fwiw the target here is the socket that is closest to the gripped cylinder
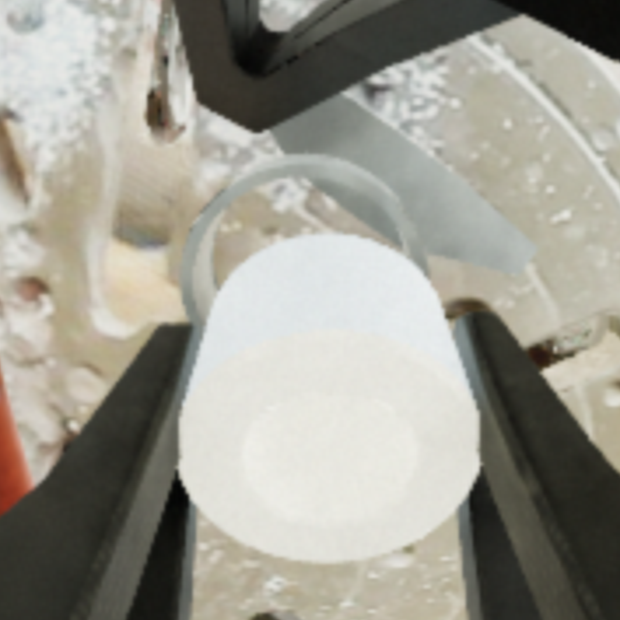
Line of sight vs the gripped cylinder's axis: 28°
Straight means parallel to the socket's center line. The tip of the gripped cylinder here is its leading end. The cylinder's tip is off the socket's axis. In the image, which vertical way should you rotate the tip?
Down
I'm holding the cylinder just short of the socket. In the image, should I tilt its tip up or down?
Down
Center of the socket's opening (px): (303,285)
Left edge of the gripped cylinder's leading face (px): (209,334)
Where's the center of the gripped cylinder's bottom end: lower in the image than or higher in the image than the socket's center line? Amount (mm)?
Lower, 6 mm
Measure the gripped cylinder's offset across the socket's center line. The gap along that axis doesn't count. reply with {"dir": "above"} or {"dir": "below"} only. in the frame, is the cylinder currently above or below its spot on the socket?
{"dir": "below"}
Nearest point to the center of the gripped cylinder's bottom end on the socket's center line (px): (301,298)
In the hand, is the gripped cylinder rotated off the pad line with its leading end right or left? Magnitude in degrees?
0°
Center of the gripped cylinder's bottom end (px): (326,336)
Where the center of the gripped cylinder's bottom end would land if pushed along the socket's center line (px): (326,320)
